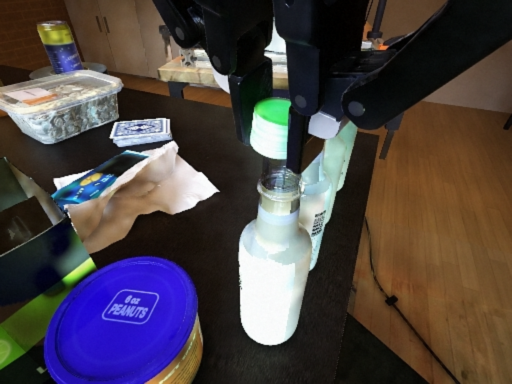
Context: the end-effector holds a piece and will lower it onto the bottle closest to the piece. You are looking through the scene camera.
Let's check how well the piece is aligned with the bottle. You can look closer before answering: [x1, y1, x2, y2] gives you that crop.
[230, 70, 350, 190]
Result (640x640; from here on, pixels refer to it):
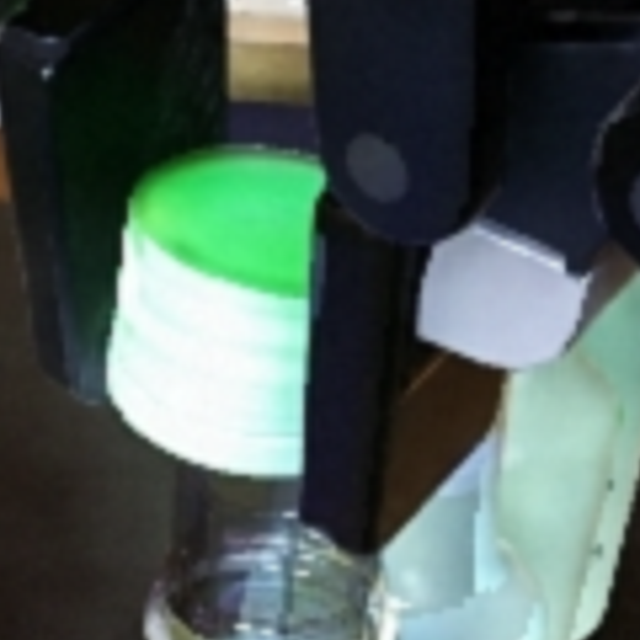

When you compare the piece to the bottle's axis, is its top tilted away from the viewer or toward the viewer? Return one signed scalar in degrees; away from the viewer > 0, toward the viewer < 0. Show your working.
If it were straight, the piece would be seen about 62° from end-on
It's seen about 57° from end-on
Its top leans 62 - 57 = 5° toward the viewer, so its lower end points away from the viewer
Answer: -5

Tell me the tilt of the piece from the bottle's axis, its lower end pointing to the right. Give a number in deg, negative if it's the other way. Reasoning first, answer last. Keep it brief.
Lower end at [246, 391]
10 mm back along its center line: [265, 295]
If it were straight, that would be at [253, 288]
The difference has a component of 12.8 px to the right
At about 11.54 px/mm, that's 12.8 / 11.54 = 1.1 mm
Its top leans asin(1.1 / 10) = 6° that way, so its lower end points to the left
Answer: -6

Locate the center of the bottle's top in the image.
[284, 464]

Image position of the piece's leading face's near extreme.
[236, 475]

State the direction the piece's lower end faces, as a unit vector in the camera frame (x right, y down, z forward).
[-0.12, 0.71, 0.69]

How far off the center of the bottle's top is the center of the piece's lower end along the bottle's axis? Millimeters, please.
7.4 mm

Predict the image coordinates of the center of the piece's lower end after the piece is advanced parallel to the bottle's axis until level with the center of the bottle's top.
[241, 461]

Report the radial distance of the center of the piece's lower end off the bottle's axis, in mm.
4.1
